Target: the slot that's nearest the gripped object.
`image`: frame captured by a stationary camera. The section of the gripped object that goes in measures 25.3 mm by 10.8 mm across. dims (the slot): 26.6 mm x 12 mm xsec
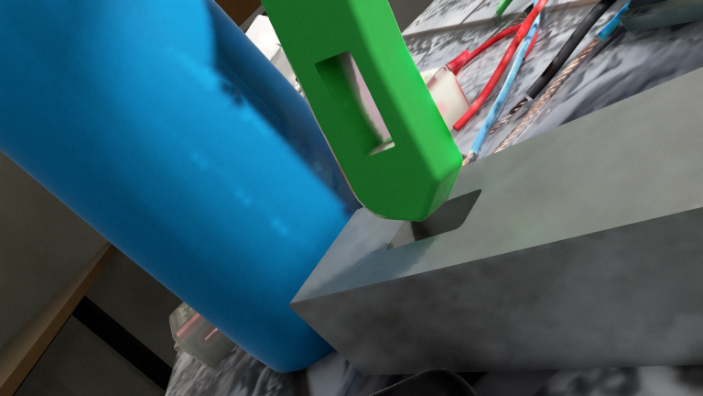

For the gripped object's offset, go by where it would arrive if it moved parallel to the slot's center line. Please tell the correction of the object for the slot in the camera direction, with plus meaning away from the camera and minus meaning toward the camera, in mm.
+4 mm
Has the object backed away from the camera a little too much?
No
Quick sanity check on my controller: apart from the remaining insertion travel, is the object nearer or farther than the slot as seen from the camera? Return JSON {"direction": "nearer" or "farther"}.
{"direction": "nearer"}
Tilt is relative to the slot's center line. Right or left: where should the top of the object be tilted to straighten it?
left
